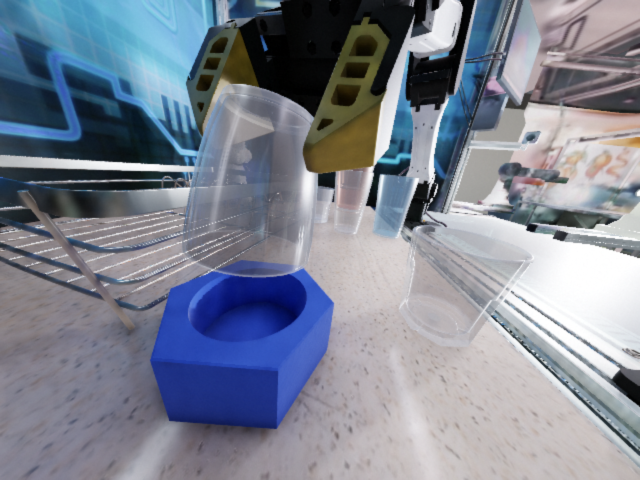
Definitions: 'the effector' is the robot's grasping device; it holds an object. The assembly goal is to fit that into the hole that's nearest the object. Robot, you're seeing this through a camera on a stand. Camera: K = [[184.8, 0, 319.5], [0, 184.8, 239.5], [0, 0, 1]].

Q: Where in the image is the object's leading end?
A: (252, 248)
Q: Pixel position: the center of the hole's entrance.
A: (253, 295)
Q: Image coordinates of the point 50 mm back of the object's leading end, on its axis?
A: (264, 168)
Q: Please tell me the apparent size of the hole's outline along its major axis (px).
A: 120 px
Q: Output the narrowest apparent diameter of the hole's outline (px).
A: 71 px
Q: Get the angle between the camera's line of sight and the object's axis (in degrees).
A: 68 degrees
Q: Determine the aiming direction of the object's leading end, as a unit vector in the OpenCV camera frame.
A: [-0.23, 0.94, 0.26]
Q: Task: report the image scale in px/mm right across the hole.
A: 1.5
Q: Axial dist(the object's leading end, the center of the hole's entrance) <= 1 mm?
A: No
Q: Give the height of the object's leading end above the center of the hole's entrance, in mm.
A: 35.6 mm
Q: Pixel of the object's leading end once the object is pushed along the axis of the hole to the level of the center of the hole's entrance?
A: (254, 294)
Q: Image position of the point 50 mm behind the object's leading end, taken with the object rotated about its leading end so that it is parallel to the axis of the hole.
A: (250, 166)
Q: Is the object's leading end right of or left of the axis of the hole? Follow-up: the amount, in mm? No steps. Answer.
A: Right, 0.6 mm
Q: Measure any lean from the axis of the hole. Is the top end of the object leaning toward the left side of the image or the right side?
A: Right side
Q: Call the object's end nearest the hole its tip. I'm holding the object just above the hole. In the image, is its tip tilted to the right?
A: No
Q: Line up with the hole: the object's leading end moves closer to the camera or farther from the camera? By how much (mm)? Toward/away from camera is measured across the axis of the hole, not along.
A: Closer, 0.9 mm
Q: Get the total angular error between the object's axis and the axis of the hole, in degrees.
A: 9 degrees
